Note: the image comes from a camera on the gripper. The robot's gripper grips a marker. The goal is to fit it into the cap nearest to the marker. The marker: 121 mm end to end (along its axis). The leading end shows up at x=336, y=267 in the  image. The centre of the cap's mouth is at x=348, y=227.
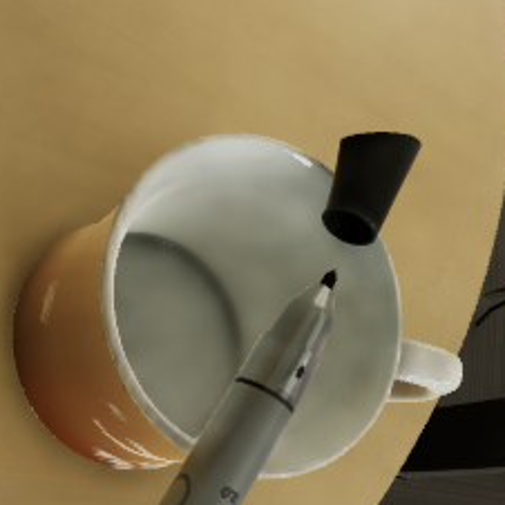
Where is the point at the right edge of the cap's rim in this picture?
x=371, y=238
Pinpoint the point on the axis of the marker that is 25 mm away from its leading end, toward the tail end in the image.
x=288, y=353
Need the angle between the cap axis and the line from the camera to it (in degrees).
56
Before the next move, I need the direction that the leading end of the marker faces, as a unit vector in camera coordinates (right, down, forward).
[0.47, -0.73, 0.51]
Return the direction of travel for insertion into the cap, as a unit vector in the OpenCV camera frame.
[0.42, -0.70, 0.58]
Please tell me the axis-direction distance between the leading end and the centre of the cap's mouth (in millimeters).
21.0
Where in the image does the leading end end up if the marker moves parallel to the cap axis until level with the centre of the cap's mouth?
x=367, y=204
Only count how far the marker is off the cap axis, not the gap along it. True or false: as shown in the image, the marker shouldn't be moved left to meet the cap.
False
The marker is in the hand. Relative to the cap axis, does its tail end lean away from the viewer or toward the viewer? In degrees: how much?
5 deg away
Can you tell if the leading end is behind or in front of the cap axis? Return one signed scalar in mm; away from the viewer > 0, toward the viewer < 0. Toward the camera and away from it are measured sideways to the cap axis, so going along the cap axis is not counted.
-13.1
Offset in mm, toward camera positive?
13.1 mm
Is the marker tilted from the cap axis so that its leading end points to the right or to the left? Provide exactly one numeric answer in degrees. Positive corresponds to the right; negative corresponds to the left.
+2
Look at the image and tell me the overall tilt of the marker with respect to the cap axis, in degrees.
6
